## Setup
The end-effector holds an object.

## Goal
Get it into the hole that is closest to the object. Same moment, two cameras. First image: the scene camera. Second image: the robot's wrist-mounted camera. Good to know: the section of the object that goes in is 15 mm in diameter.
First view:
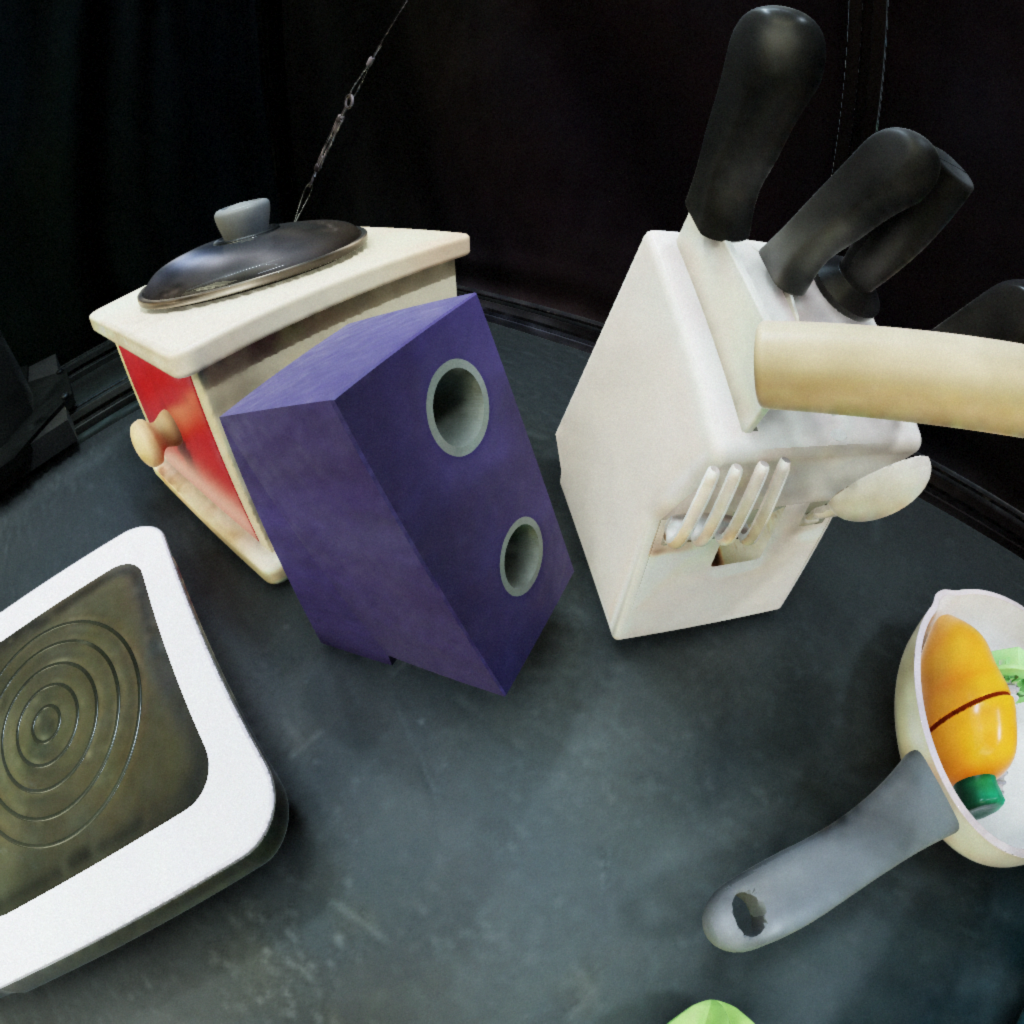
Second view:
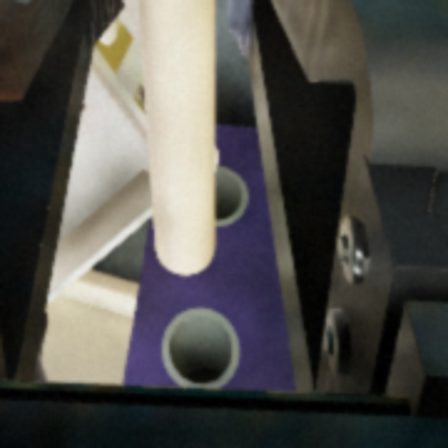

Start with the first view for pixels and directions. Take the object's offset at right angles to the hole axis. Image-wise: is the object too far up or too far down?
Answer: Too far up

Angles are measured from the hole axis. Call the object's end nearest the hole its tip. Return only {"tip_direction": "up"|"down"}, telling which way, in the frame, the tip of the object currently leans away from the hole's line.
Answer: {"tip_direction": "up"}

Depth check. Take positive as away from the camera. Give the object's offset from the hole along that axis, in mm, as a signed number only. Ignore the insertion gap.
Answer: -4.5
